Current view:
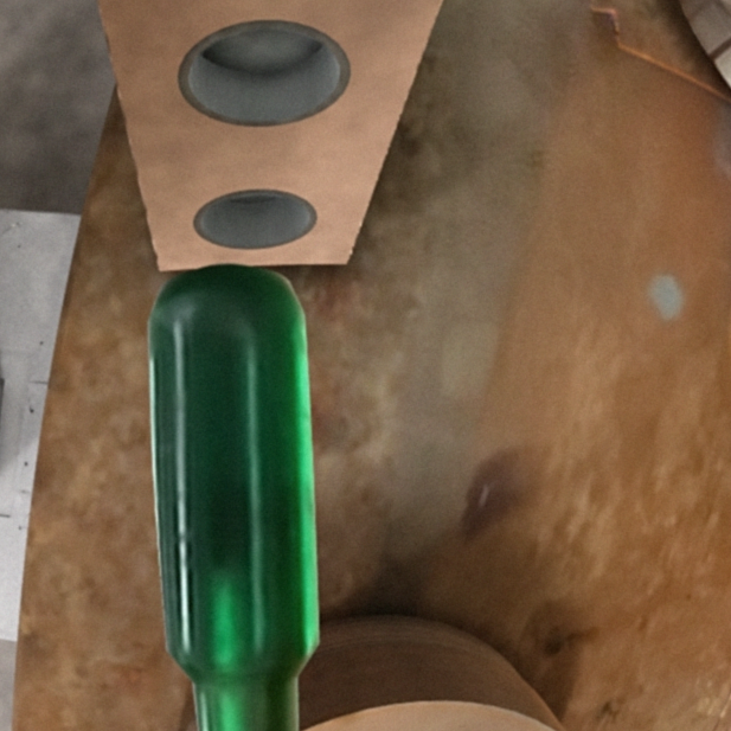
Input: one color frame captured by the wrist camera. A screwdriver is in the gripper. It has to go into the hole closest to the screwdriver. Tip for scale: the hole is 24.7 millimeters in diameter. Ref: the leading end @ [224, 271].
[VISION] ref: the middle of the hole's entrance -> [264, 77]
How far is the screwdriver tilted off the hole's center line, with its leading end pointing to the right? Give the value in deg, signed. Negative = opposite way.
1
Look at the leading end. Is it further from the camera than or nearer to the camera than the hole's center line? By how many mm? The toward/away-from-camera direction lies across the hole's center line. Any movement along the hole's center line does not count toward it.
5.8 mm further
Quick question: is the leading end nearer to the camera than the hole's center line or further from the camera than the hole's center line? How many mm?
5.8 mm further
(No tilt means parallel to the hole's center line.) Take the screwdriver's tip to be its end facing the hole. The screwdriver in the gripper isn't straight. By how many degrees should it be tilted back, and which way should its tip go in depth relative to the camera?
5°, tip away from the camera
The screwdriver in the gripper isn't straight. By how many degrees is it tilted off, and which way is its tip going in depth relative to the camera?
5°, tip toward the camera
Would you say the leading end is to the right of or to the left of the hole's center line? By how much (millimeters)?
8.4 mm left
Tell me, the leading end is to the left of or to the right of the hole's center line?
Left
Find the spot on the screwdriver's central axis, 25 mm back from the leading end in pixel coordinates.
[230, 429]
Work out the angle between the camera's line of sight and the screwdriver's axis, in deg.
69
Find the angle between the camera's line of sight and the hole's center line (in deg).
47
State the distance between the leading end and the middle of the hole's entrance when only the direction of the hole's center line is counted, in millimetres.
35.2
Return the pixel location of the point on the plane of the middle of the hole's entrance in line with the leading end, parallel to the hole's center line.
[215, 101]
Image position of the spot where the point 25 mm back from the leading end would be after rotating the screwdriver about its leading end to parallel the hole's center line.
[232, 426]
